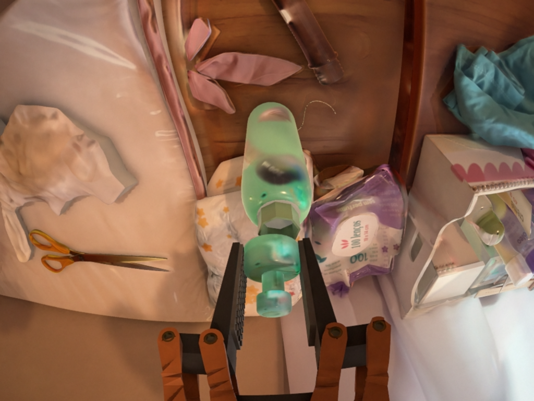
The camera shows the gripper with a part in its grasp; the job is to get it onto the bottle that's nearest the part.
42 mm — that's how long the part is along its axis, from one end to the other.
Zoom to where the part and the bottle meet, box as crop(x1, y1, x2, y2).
crop(180, 160, 340, 320)
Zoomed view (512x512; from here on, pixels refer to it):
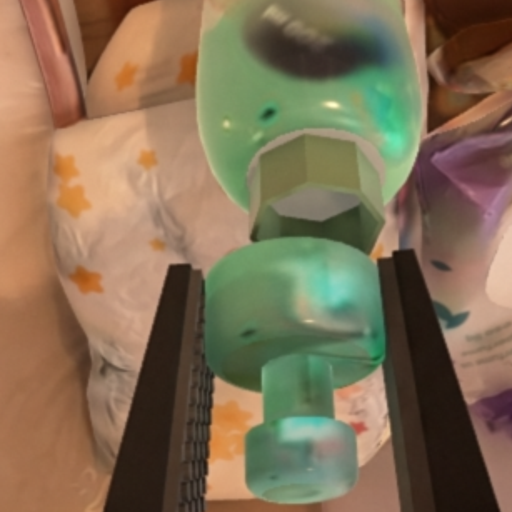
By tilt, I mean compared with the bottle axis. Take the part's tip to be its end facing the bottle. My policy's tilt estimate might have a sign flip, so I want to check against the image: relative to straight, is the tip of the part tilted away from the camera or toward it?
The tip is tilted toward the camera.
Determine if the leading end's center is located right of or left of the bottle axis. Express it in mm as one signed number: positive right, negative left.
-5.5
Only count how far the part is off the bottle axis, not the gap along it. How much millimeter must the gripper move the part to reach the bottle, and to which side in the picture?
5.5 mm to the right
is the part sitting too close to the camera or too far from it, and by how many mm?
too close to the camera, 1.5 mm
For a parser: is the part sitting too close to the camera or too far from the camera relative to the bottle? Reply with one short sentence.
It is too close to the camera.
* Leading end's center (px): (292, 281)
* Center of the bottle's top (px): (317, 230)
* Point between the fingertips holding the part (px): (294, 303)
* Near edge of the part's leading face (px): (288, 235)
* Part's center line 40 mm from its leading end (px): (301, 482)
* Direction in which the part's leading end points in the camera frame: [-0.03, -0.78, 0.62]
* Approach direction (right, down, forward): [-0.02, -0.66, 0.76]
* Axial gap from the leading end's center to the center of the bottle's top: 14.2 mm
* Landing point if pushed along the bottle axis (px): (290, 227)
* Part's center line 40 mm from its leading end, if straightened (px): (299, 467)
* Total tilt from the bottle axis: 10.4°
